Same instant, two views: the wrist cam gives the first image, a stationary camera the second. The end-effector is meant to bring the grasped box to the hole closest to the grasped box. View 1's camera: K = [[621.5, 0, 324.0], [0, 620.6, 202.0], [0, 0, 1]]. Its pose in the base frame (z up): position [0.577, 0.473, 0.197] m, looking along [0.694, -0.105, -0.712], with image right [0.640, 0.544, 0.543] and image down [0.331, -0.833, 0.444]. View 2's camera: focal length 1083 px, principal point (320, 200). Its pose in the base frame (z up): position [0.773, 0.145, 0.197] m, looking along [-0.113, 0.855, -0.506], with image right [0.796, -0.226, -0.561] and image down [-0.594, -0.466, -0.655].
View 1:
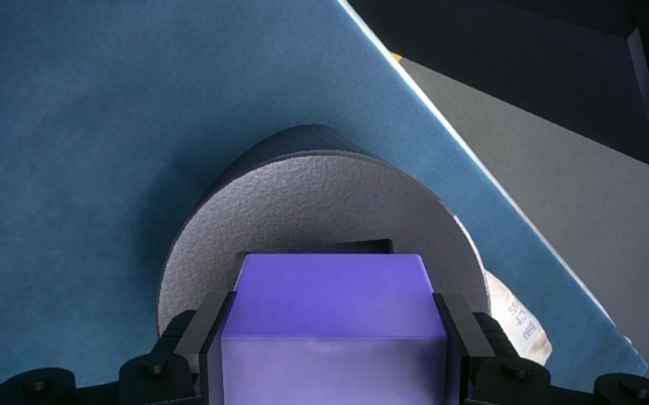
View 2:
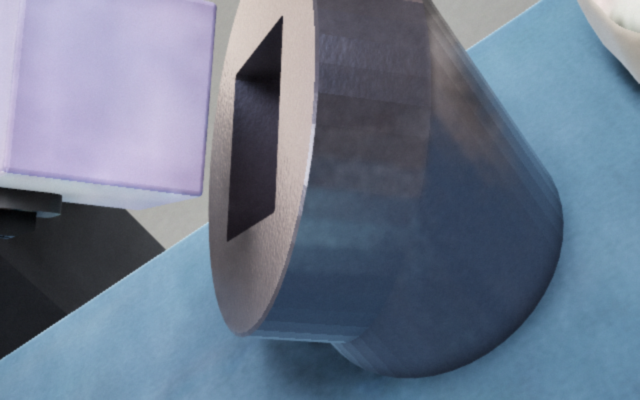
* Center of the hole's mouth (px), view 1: (322, 320)
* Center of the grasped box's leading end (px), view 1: (335, 330)
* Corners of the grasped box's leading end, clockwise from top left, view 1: (246, 252), (423, 251), (418, 403), (253, 403)
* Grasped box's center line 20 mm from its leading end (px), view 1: (335, 365)
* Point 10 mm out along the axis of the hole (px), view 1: (322, 330)
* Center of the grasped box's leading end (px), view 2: (177, 113)
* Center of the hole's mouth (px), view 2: (253, 135)
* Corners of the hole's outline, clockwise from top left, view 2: (283, 14), (274, 212), (226, 242), (235, 72)
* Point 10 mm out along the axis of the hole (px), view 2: (218, 130)
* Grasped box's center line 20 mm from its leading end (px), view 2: (107, 101)
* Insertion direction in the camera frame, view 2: [0.95, 0.10, 0.30]
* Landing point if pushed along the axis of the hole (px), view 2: (251, 122)
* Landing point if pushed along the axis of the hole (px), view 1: (335, 310)

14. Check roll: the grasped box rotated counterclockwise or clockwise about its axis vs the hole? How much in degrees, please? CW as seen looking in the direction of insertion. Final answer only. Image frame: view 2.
5 degrees clockwise

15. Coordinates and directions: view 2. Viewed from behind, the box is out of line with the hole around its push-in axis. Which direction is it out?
Clockwise

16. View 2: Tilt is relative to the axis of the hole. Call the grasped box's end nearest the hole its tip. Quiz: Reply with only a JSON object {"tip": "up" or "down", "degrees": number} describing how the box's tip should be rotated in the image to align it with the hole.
{"tip": "up", "degrees": 2}

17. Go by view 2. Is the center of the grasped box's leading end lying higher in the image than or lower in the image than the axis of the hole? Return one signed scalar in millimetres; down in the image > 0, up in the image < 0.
-3.6

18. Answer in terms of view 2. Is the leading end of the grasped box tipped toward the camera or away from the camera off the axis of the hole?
Away

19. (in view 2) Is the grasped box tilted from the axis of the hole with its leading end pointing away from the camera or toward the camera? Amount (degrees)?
9 degrees away

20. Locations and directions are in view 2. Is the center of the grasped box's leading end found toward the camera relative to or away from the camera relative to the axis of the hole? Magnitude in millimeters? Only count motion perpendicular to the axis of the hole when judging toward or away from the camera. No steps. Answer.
4.3 mm away

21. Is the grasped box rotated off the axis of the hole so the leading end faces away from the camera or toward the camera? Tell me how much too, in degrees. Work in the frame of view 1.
10 degrees toward

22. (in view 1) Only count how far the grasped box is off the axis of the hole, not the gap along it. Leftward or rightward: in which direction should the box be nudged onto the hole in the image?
Leftward

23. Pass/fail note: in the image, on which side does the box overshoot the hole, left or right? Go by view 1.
Right
